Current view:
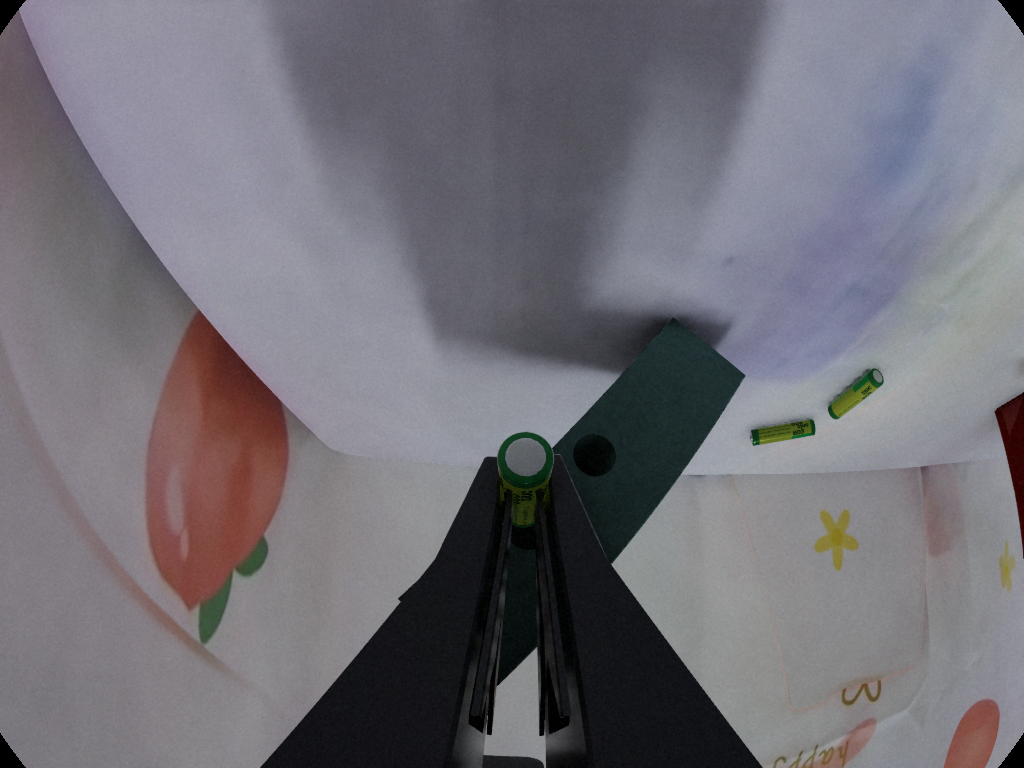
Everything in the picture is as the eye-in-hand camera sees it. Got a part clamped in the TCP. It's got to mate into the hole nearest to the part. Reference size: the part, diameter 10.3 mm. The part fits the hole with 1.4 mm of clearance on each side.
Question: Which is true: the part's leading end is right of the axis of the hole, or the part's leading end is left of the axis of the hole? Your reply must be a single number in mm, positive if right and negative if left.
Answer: -2
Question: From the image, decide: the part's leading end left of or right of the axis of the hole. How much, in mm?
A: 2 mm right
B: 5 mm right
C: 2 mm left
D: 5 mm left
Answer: C
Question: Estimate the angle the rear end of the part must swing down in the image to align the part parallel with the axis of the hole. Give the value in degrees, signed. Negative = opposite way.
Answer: 1
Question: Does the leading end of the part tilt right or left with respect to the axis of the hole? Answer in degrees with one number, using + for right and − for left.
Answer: 4
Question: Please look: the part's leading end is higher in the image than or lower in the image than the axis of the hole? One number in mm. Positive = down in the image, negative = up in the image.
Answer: -4
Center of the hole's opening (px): (528, 526)
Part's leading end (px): (522, 510)
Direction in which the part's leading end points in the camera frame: [0.01, 0.50, 0.87]
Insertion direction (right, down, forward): [-0.06, 0.47, 0.88]
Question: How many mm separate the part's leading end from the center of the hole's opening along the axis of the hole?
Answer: Can't tell exactly from nearly end-on: probably 0 to 4 mm. A look from the side would help.
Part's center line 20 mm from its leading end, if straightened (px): (529, 493)
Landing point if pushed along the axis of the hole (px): (522, 510)
